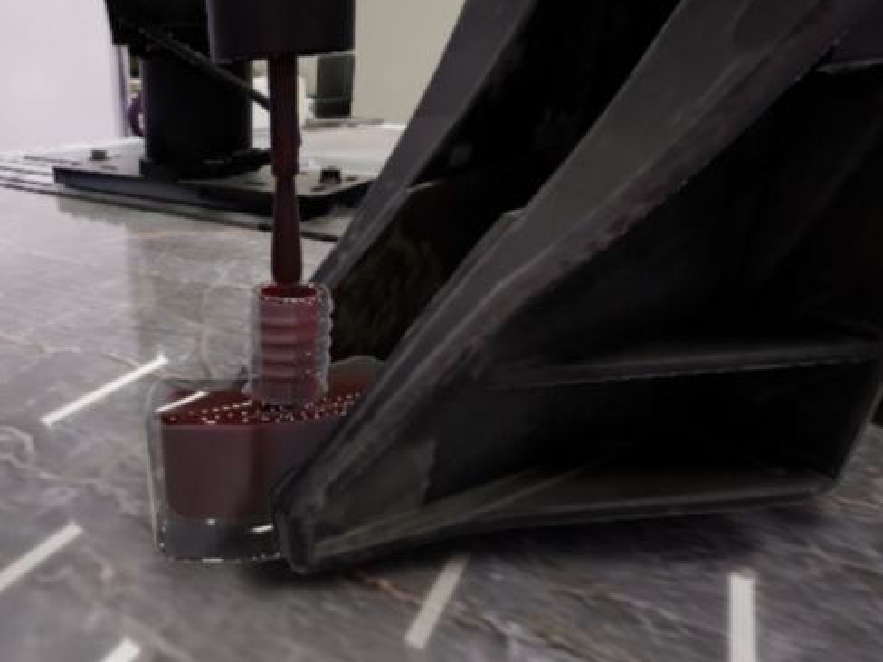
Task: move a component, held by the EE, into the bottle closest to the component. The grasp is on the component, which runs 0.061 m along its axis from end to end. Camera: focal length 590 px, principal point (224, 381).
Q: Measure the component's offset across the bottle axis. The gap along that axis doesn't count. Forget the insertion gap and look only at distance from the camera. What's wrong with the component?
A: Too close to the camera.
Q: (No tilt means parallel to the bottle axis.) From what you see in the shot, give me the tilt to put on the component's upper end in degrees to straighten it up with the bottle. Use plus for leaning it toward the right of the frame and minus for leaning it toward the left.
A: 4°
